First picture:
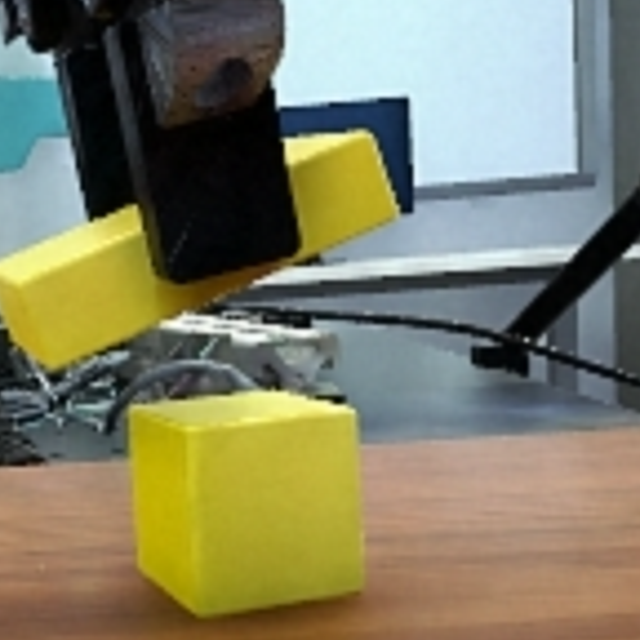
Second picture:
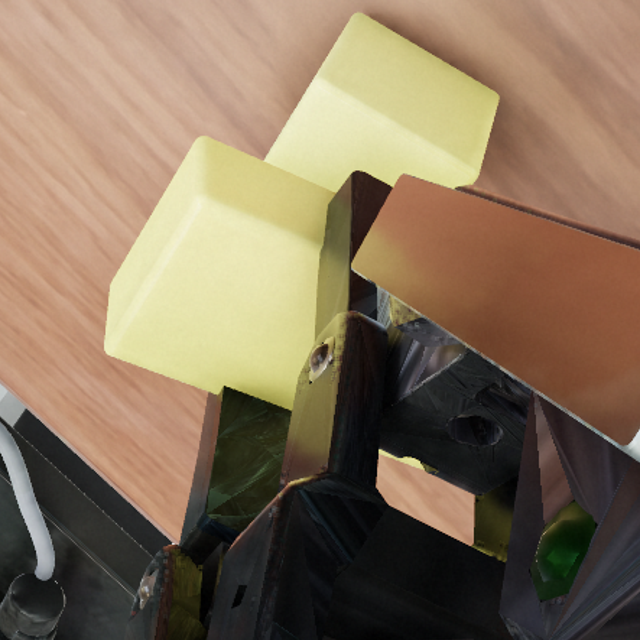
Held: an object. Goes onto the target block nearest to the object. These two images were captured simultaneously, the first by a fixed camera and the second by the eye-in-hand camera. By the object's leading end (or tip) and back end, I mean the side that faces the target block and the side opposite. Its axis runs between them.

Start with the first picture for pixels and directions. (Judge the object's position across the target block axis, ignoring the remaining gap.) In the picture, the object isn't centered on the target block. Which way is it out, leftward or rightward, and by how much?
Leftward, 5.1 mm
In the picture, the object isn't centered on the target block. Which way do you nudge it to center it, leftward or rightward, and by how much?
Rightward, 5.1 mm
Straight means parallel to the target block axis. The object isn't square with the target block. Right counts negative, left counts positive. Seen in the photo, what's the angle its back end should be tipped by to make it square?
-15°
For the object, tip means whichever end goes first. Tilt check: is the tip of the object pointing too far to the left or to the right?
right
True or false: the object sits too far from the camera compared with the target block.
True
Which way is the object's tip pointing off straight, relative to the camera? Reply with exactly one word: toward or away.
away
